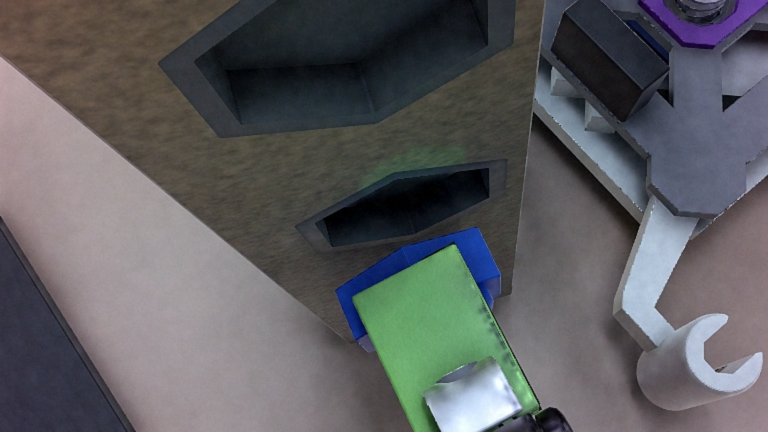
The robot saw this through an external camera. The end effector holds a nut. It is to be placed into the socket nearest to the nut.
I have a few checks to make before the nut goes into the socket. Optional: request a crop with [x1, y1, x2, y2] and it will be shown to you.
[230, 50, 570, 390]
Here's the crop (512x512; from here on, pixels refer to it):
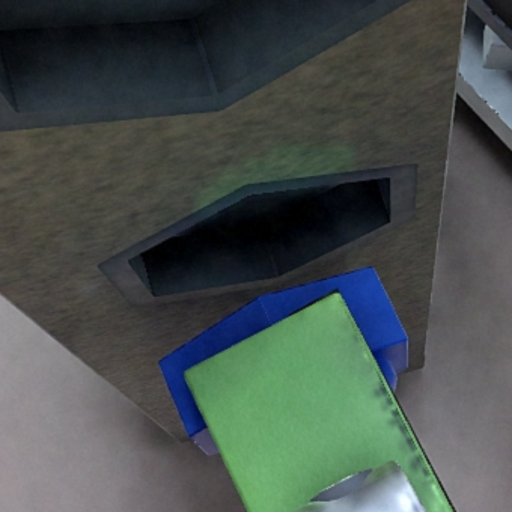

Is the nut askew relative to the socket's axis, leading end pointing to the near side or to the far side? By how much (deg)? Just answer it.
Far side, 1°

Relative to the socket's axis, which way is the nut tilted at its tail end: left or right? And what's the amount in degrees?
Right, 7°

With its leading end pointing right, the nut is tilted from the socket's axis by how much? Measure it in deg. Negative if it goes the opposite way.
-7

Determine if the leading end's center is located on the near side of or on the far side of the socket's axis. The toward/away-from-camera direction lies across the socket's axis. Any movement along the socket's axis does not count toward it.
Far side

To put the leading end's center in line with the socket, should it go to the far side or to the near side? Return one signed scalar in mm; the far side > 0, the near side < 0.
-5

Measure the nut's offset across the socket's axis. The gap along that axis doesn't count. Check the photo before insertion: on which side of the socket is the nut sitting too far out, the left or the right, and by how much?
The left, 3 mm
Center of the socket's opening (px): (265, 240)
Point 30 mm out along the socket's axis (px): (325, 432)
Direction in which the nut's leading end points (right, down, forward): [-0.39, -0.87, 0.31]
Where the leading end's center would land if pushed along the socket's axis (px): (249, 256)
